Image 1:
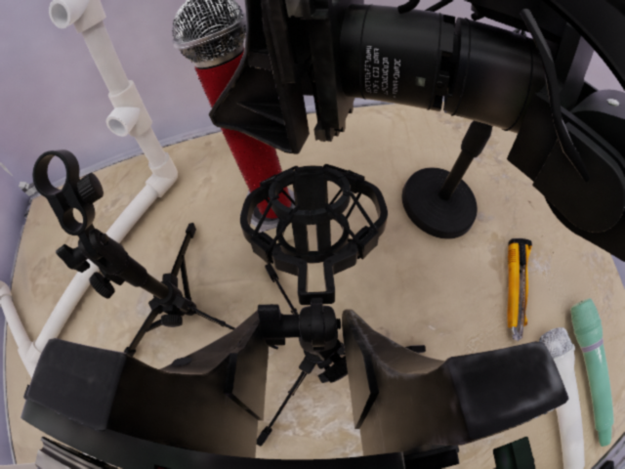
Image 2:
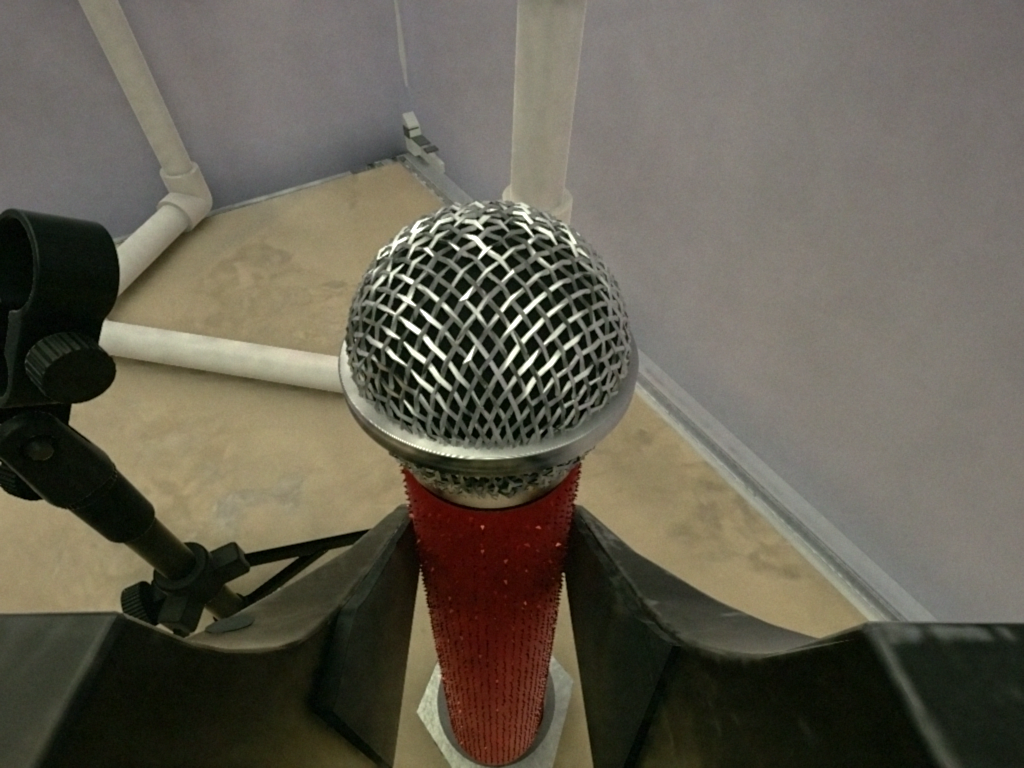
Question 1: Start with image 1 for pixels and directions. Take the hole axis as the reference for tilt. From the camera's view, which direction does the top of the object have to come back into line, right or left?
Right
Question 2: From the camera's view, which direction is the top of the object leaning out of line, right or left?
Left
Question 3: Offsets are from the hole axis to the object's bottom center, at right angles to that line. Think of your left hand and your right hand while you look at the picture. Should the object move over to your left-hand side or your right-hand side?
It should move over to the left-hand side.
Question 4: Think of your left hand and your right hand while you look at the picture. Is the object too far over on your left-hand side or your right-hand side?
It's too far over on the right-hand side.
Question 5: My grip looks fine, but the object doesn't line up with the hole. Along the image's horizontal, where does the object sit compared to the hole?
To the right of it.
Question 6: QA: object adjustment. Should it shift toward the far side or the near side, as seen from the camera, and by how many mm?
Far side, 4.6 mm
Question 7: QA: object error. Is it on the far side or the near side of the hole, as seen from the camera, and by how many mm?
Near side, 4.6 mm
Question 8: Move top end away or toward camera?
toward
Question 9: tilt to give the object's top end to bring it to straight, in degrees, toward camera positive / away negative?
+4.0°
